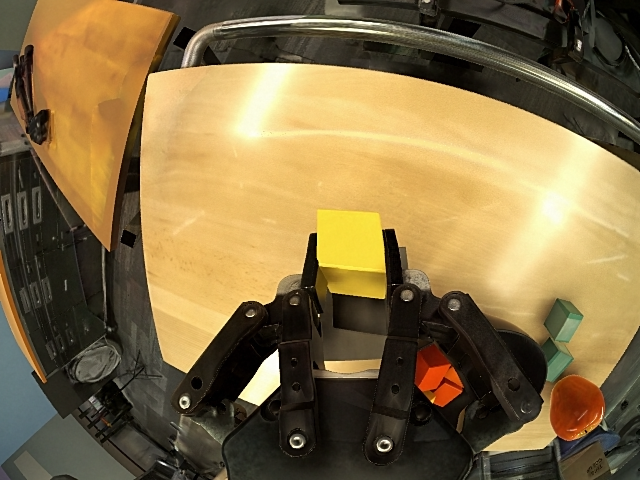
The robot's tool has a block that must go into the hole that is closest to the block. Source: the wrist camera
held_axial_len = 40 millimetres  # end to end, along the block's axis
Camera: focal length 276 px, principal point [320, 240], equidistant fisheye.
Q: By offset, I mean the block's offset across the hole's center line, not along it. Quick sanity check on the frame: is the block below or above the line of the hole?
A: Above
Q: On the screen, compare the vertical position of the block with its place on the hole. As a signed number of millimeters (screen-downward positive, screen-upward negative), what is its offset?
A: -19.3 mm
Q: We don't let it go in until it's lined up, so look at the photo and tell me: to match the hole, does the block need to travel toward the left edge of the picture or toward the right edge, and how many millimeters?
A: Toward the right edge, 2.4 mm
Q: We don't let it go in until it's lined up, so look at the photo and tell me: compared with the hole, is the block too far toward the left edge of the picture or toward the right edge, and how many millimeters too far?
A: Toward the left edge, 2.4 mm
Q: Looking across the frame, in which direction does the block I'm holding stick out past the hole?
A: To the left.
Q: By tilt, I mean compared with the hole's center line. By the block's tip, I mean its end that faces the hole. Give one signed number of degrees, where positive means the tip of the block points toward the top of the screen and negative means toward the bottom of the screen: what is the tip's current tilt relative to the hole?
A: -6
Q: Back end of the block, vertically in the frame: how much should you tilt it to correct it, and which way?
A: 6°, down
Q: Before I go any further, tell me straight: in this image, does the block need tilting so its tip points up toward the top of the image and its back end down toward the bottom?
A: Yes
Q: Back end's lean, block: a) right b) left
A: b
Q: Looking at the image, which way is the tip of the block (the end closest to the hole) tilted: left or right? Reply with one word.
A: right
